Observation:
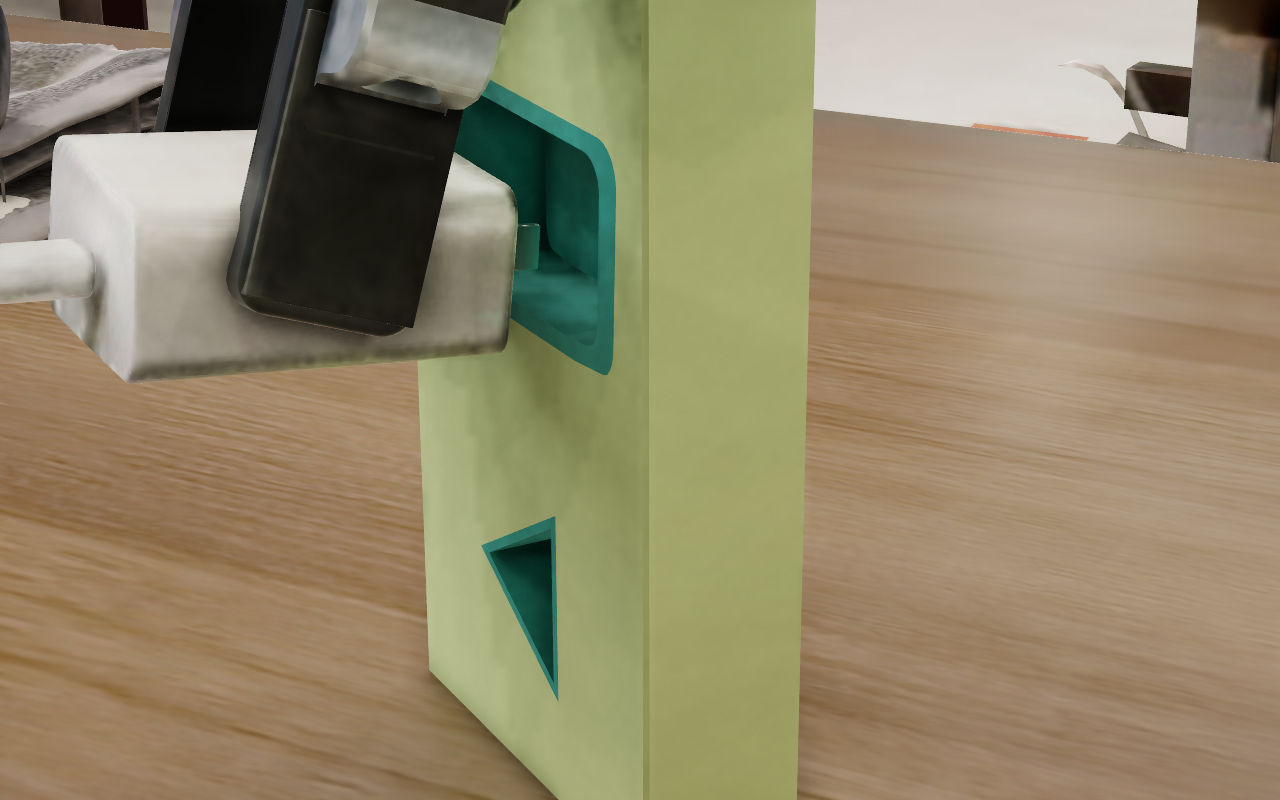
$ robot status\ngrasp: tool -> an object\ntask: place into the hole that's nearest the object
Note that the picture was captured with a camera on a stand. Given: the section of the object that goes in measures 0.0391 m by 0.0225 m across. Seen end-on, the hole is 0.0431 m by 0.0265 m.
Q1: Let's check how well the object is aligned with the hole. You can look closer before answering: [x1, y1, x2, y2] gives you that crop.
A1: [0, 0, 790, 790]
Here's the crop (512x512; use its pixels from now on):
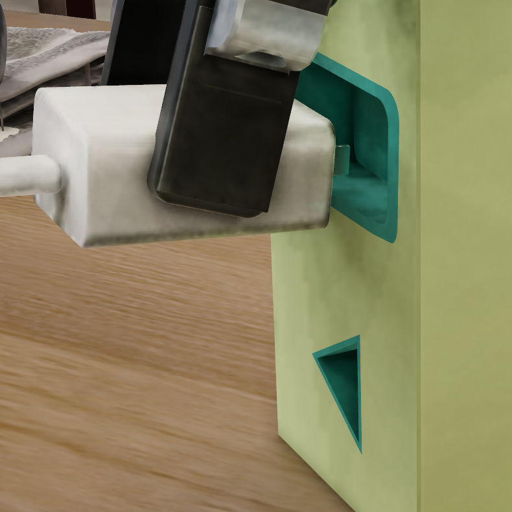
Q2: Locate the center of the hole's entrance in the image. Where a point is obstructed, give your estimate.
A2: (338, 139)
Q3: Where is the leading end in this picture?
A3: (335, 151)
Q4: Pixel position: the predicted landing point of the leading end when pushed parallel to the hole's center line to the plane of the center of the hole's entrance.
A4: (339, 151)
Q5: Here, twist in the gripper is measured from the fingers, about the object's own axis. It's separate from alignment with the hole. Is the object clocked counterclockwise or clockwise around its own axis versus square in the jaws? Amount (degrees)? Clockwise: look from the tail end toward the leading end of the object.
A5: 7.1° clockwise
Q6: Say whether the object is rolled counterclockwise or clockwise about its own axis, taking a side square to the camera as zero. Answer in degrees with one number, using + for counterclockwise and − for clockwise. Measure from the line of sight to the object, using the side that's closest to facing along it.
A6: -15.0
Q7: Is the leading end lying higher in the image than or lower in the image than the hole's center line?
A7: Lower
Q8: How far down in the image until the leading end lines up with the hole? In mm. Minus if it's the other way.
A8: -2.5
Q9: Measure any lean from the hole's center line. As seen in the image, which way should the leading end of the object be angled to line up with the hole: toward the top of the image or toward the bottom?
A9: top
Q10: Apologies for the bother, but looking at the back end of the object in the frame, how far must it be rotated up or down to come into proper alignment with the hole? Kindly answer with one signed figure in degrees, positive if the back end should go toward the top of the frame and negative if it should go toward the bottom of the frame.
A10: -5.5°
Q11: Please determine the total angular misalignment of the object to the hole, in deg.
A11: 5.5
